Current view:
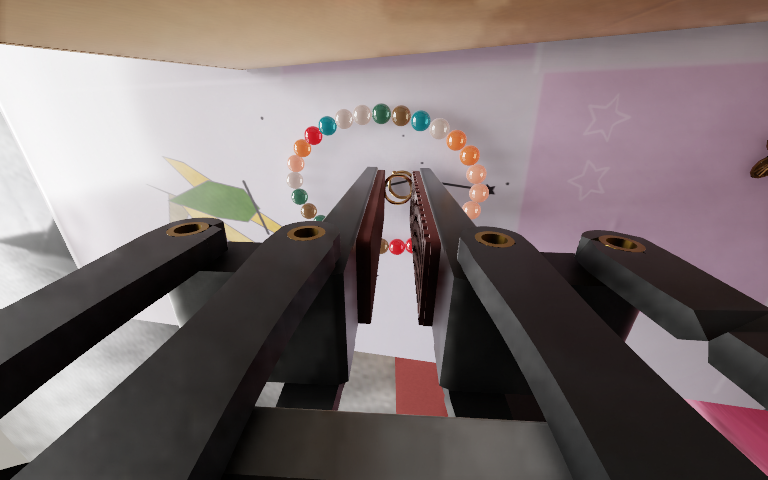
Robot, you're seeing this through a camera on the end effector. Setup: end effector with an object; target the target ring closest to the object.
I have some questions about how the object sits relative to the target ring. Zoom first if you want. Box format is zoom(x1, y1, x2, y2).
zoom(340, 130, 440, 230)
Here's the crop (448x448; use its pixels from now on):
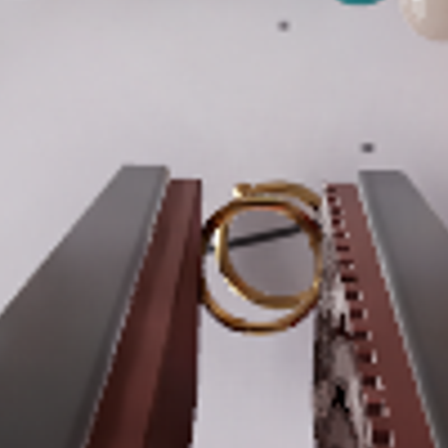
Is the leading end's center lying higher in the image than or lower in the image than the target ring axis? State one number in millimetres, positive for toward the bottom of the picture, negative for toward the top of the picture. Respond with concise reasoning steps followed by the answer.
Leading end at [263, 264], target ring at [273, 245]
Gap along the axis ≈ 6.8 mm
Pushed straight on, it lands at [275, 245]
Its miss has a component of 0.4 px toward the bottom of the picture
Scale that way ≈ 10.21 px/mm
Offset = 0.4 / 10.21 = 0.0 mm
=> 0.0
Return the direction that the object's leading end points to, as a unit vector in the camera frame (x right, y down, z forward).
[0.04, -0.23, 0.97]
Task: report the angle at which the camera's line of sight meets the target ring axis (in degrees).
17
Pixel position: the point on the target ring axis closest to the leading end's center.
[261, 263]
